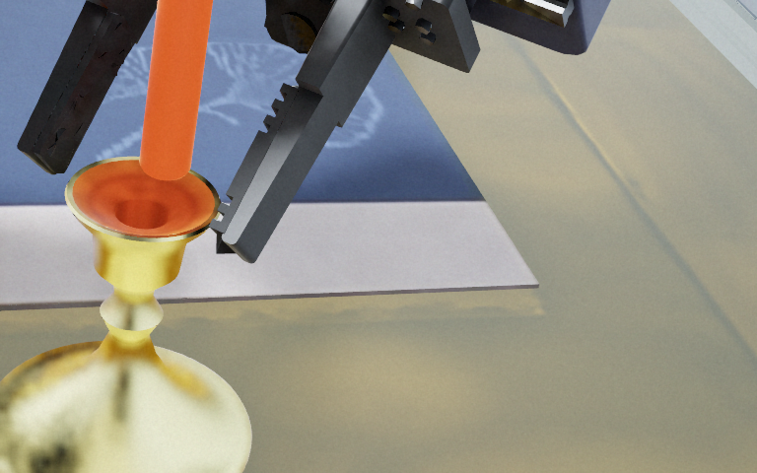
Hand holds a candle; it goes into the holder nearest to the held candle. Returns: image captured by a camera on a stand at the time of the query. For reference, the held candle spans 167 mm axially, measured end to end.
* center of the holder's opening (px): (144, 195)
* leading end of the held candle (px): (164, 167)
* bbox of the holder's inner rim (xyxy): [75, 160, 212, 233]
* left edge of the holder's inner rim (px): (75, 187)
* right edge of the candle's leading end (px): (190, 170)
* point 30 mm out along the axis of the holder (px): (156, 78)
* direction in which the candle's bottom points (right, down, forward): [-0.18, 0.79, 0.58]

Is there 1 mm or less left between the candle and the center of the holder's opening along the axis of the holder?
no
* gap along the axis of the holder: 6 mm
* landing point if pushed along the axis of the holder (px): (162, 190)

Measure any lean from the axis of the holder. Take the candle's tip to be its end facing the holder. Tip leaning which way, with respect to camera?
Away from the camera.

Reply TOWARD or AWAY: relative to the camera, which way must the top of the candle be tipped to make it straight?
AWAY

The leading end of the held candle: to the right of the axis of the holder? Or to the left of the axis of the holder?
right

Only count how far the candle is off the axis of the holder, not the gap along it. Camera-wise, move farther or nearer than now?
Nearer

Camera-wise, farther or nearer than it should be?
Farther
